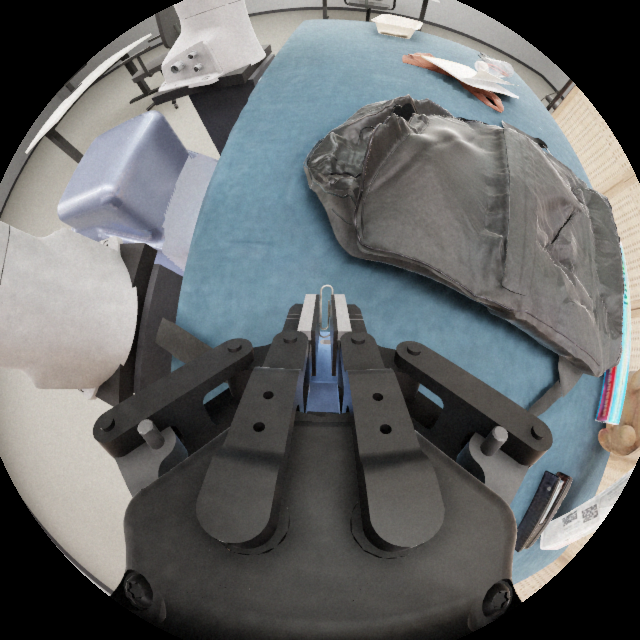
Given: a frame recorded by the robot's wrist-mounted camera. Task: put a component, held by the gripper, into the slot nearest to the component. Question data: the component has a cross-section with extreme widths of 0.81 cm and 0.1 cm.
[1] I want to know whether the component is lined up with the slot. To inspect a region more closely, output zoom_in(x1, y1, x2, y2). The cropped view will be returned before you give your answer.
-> zoom_in(250, 250, 370, 370)
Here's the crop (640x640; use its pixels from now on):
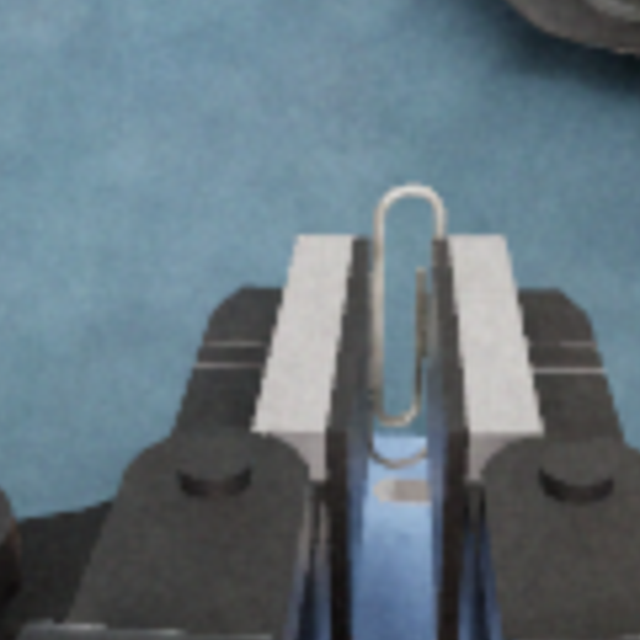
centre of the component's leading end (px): (400, 468)
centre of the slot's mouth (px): (436, 491)
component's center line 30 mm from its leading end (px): (406, 185)
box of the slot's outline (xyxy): [384, 479, 488, 504]
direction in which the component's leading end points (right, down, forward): [-0.01, 0.90, 0.43]
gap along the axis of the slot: 9.9 mm
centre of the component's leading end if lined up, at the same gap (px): (439, 414)
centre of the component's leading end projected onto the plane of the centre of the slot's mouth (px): (398, 548)
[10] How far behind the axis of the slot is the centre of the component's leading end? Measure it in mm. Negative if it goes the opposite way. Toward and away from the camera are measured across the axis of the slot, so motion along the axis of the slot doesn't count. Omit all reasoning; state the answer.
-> -11.9
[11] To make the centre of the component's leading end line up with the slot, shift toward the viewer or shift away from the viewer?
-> away
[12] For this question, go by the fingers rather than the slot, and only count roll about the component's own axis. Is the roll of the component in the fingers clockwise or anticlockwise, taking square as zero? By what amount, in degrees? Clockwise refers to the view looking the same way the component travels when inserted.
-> Hard to tell from this view: probably between 6° anticlockwise and 38° anticlockwise. I'd look again from closer, or from another side.
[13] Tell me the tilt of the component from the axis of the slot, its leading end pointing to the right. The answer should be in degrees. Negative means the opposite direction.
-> 0
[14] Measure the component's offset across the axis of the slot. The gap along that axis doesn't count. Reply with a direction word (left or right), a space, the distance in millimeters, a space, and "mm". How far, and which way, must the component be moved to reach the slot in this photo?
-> right 3.9 mm
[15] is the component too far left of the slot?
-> yes
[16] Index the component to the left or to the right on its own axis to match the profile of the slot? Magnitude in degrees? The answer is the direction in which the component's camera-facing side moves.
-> Hard to tell from this view: probably between 25° left and 7° right. I'd look again from closer, or from another side.
